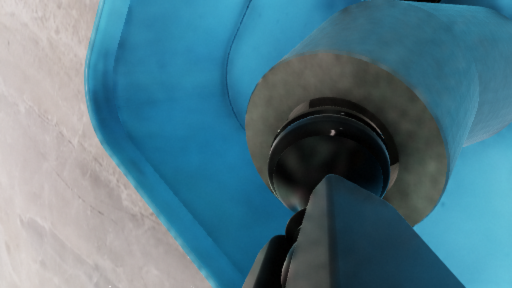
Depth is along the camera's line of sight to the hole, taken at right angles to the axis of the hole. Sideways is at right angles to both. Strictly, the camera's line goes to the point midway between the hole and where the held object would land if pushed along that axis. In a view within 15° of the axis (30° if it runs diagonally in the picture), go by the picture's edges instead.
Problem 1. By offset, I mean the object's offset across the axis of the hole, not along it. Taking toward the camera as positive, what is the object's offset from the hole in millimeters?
1.2 mm

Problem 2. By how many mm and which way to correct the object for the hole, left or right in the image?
1.0 mm right

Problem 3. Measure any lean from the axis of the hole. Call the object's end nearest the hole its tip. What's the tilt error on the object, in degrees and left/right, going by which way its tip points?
17.5° left

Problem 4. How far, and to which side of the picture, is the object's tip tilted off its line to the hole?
17.5° to the left

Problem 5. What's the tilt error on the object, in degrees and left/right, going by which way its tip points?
17.5° left
